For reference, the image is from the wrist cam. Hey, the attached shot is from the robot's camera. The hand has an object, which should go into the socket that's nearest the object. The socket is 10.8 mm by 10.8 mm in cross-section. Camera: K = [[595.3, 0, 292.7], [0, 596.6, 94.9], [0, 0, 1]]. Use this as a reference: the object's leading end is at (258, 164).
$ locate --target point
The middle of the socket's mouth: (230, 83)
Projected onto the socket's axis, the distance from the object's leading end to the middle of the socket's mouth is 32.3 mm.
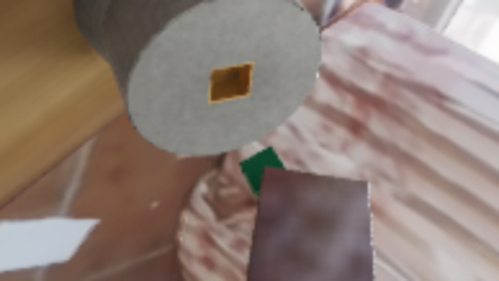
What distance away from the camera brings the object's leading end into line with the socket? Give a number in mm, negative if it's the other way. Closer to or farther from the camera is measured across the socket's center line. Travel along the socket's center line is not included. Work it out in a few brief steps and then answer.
Leading end at (258, 164), socket at (230, 83)
Gap along the axis ≈ 32.3 mm
Pushed straight in, it lands at (211, 73)
Its miss has a component of 17.7 px closer to the camera
Scale that way ≈ 2.73 px/mm
Offset = 17.7 / 2.73 = 6.5 mm
Answer: 6.5
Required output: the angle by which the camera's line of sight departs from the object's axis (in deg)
54°
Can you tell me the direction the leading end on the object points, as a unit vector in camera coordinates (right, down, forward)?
[-0.47, -0.61, 0.64]
